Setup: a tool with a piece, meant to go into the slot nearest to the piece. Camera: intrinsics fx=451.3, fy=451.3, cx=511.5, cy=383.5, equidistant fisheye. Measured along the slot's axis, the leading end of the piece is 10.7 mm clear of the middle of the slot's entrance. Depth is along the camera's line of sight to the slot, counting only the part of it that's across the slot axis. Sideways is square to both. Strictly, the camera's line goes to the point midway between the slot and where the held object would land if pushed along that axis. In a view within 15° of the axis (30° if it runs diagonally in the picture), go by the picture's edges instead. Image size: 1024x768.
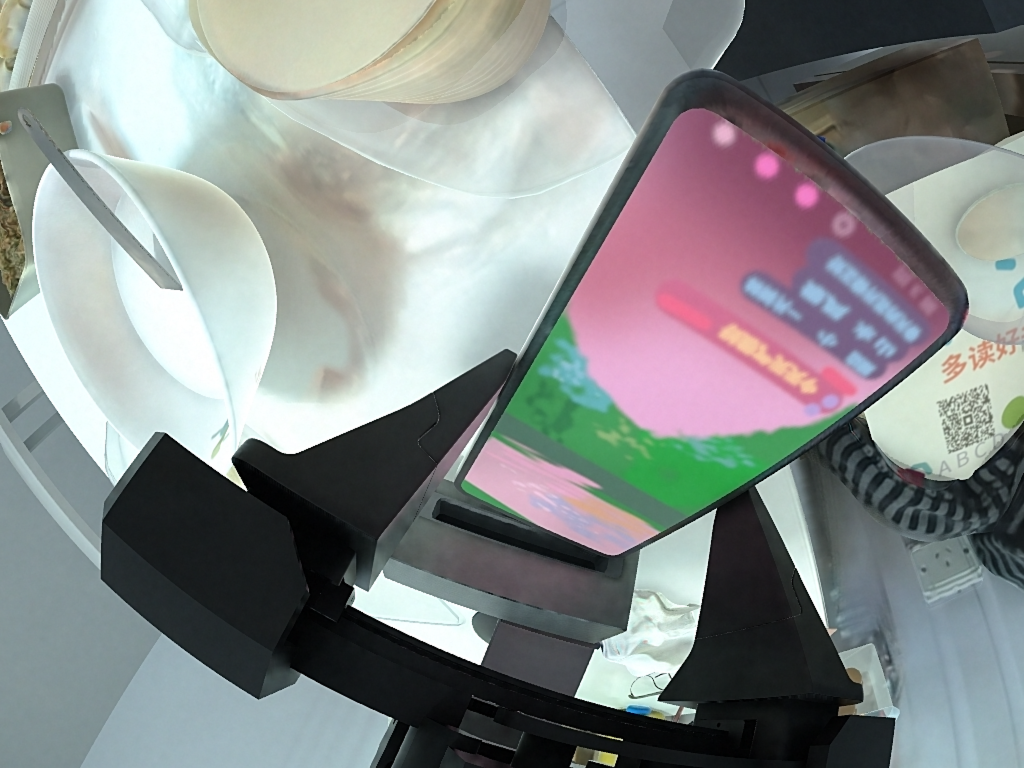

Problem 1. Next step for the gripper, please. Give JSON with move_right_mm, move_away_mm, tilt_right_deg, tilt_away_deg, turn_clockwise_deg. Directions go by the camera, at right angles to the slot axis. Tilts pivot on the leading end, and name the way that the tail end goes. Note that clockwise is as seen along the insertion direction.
{"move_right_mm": -2.1, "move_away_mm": -6.0, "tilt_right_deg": -9, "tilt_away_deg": -1, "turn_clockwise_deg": -3}
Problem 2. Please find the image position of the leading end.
[538, 519]
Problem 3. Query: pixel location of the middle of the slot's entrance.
[522, 536]
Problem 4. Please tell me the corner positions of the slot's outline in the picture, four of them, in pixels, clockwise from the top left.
[439, 495], [610, 550], [605, 573], [430, 517]
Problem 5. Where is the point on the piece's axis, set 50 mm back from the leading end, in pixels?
[593, 470]
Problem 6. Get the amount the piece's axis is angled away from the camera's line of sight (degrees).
29°
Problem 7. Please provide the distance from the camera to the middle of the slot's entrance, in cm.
19.9 cm
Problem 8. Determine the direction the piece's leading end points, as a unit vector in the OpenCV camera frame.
[-0.32, 0.56, 0.77]
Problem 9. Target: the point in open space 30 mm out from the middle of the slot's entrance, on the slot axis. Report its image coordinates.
[537, 509]
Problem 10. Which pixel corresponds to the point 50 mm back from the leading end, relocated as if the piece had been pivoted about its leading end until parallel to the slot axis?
[572, 461]
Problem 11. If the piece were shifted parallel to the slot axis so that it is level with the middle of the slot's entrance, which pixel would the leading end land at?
[532, 528]
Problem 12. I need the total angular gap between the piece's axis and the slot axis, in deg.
9°
